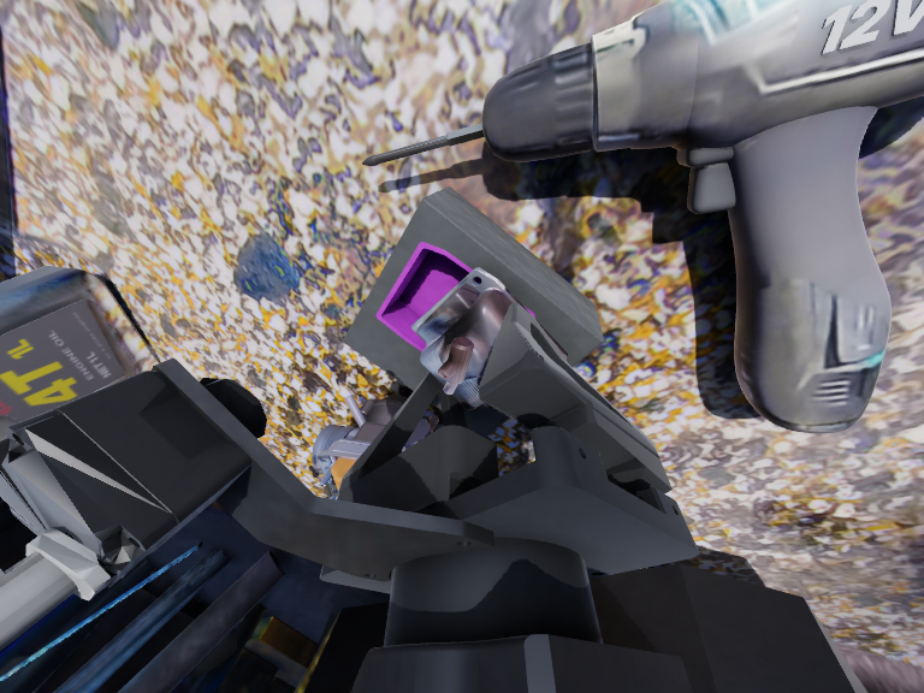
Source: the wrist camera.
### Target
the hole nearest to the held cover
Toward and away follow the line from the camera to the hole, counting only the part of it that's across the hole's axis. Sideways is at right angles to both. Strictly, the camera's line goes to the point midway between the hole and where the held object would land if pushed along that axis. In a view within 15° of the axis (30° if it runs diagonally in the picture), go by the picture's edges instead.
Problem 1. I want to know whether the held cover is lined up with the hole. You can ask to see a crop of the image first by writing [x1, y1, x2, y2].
[270, 80, 700, 510]
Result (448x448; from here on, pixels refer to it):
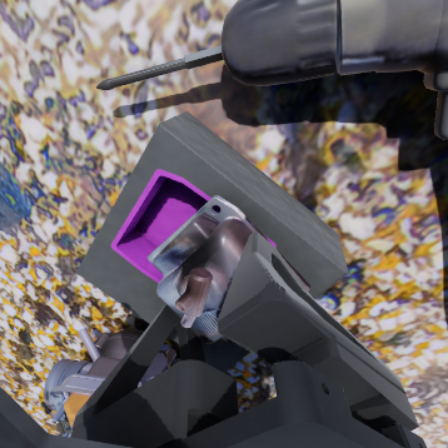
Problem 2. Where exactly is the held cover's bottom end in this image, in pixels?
(227, 271)
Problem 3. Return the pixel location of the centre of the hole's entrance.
(189, 248)
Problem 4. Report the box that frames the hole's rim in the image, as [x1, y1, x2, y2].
[114, 164, 273, 315]
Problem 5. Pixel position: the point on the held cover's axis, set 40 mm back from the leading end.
(206, 311)
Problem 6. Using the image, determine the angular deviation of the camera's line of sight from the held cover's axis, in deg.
29°
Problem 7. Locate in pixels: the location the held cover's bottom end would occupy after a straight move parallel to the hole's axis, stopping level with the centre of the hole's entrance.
(230, 263)
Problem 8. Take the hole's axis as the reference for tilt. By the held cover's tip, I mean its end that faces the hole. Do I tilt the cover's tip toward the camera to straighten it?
Yes.
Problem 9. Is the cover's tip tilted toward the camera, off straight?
No.
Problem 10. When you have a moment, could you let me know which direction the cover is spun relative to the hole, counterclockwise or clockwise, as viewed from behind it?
Clockwise
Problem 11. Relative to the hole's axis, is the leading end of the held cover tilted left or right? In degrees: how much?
right, 4°
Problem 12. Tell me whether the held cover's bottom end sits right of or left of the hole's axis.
right
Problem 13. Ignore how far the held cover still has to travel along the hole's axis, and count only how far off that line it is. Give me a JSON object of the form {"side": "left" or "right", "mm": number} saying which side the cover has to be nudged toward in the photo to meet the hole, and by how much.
{"side": "left", "mm": 24}
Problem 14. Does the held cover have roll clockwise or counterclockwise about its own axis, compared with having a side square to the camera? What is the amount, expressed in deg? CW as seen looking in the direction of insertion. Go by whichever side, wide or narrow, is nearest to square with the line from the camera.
clockwise, 24°
